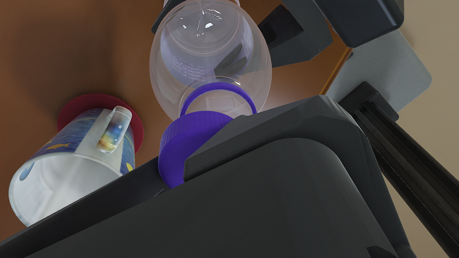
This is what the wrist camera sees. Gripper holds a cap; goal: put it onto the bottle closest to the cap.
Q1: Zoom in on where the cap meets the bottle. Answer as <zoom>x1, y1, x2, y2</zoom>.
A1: <zoom>110, 60, 270, 220</zoom>
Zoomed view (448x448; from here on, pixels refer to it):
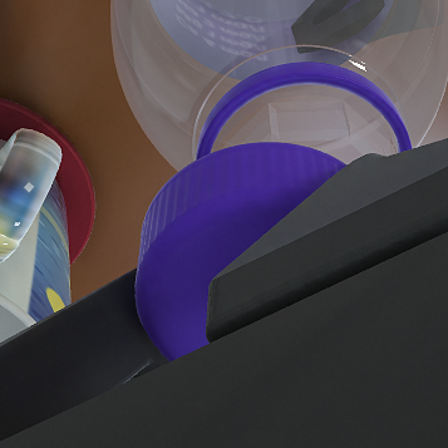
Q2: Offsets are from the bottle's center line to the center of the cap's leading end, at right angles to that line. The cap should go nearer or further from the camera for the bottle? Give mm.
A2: Nearer, 1 mm.
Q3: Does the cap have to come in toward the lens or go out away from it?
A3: in
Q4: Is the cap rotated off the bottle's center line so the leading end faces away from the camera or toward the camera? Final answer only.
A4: Toward
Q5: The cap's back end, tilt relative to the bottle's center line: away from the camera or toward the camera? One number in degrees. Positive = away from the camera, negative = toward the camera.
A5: 6.6
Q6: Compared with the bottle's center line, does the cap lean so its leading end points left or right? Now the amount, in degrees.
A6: 0.6 degrees left
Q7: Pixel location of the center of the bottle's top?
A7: (311, 212)
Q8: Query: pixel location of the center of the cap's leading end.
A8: (264, 242)
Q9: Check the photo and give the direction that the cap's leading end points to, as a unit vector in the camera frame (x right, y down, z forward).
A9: [-0.12, -0.59, 0.80]
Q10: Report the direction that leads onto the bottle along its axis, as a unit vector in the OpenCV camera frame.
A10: [-0.10, -0.50, 0.86]
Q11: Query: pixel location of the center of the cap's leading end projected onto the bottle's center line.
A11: (313, 226)
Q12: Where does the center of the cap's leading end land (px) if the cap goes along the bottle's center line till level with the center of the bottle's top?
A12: (263, 227)
